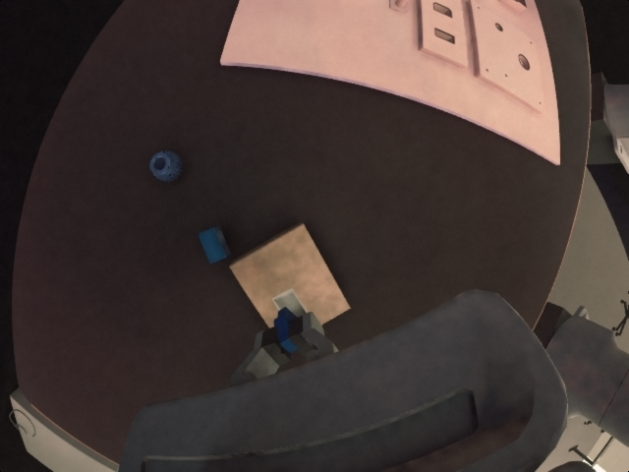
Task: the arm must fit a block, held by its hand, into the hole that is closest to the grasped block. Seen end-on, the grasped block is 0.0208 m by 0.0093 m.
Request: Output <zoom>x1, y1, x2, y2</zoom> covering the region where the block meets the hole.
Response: <zoom>230, 270, 350, 390</zoom>
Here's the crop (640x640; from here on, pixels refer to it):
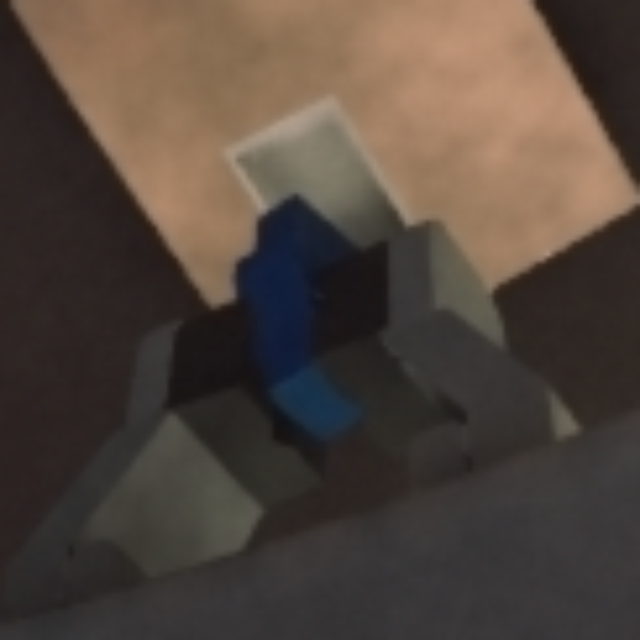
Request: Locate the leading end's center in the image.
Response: (326, 249)
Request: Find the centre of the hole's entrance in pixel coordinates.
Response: (332, 210)
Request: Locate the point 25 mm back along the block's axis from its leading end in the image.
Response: (322, 393)
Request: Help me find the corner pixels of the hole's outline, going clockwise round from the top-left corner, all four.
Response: (235, 158), (331, 104), (427, 259), (335, 309)
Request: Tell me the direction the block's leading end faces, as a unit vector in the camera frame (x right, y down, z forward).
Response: [-0.05, -0.38, 0.93]
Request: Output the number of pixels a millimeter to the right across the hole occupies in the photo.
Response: 7.5
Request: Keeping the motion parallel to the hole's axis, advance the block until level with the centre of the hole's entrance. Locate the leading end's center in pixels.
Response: (318, 196)
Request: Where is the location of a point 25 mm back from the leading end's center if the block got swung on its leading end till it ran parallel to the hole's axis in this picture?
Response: (342, 344)
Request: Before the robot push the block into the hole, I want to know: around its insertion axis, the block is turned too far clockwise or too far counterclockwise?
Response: Too far counterclockwise
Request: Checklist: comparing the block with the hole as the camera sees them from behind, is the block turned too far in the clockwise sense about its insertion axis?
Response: No
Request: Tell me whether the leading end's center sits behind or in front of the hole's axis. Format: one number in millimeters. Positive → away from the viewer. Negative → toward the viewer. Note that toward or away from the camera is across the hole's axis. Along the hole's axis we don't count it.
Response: -2
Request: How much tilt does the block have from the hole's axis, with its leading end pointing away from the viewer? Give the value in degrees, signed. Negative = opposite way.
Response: -14
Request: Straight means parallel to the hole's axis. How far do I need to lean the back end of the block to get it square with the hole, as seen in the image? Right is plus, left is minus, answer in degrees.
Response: 7°
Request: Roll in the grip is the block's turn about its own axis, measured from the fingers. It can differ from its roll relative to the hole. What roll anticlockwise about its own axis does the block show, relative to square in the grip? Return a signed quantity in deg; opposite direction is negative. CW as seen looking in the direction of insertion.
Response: 12
